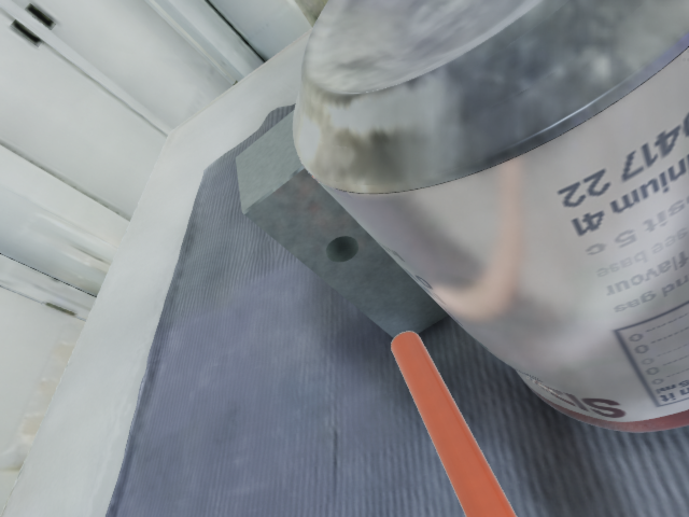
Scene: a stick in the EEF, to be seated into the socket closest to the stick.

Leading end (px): (405, 342)
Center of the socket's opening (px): (342, 249)
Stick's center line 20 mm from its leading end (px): (434, 402)
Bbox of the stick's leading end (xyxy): [390, 330, 419, 354]
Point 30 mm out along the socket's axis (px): (368, 323)
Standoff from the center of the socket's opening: 35.5 mm
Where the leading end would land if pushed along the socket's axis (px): (368, 254)
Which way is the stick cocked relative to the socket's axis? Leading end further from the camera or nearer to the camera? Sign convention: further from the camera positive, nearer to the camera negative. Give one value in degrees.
9.2
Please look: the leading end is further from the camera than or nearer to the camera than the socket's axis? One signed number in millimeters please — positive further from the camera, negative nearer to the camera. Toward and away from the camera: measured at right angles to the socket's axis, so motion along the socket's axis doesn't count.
6.3
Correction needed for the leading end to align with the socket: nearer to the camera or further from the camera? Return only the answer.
Nearer
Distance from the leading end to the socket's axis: 9.4 mm
